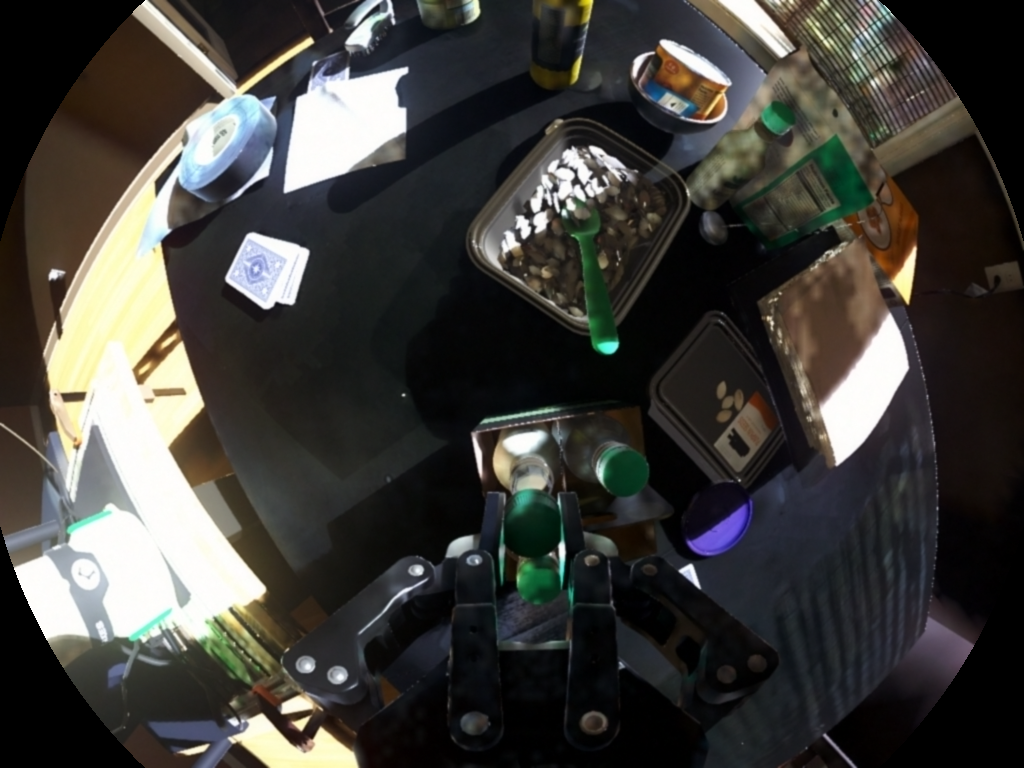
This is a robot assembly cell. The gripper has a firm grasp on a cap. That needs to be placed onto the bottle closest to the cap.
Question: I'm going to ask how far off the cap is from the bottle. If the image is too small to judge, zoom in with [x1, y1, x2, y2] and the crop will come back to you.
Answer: [490, 450, 600, 560]
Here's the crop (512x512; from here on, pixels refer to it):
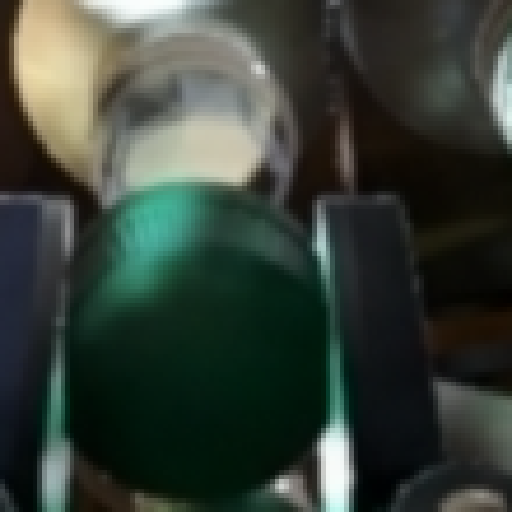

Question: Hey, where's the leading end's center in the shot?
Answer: (193, 301)

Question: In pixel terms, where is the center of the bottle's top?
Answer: (198, 191)

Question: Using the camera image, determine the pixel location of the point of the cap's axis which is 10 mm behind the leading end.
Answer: (194, 346)

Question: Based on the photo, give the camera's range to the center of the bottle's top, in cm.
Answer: 18.9 cm

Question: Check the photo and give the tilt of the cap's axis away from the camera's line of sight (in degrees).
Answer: 24

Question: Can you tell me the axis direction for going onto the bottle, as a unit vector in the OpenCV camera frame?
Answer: [0.01, -0.02, 1.00]

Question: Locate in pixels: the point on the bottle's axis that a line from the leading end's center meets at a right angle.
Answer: (210, 284)

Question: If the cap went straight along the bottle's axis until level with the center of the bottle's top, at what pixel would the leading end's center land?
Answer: (183, 206)

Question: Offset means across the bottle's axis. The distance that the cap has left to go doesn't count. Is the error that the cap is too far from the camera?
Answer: Yes

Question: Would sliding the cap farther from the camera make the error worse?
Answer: Yes

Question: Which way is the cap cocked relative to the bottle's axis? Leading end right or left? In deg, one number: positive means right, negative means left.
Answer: +2

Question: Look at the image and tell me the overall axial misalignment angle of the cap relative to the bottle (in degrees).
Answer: 3
